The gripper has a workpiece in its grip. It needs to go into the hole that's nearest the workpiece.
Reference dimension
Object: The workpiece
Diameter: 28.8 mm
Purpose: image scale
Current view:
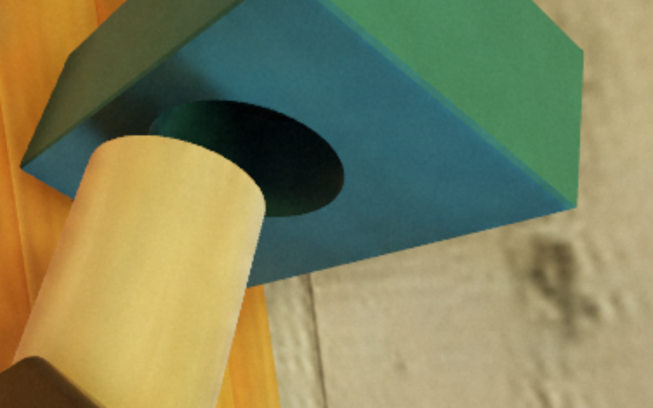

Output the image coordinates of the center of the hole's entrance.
(242, 164)
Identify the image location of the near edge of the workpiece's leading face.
(187, 139)
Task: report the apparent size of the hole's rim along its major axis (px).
201 px
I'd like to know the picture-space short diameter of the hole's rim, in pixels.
109 px
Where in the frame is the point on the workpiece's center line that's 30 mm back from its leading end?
(120, 364)
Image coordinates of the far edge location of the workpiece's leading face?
(168, 223)
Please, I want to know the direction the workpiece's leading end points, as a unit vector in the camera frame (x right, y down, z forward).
[0.29, -0.87, 0.41]
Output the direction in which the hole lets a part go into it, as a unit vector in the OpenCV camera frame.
[0.29, -0.86, 0.42]
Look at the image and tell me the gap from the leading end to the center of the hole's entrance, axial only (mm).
9.3 mm
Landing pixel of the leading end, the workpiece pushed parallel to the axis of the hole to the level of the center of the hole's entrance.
(192, 139)
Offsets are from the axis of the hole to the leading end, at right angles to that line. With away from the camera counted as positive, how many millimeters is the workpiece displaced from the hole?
-3.0 mm
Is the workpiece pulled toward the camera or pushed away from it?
pulled
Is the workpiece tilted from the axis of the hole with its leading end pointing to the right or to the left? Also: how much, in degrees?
left, 1°
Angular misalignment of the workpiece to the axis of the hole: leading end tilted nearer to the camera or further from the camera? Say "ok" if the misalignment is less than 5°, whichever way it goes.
ok
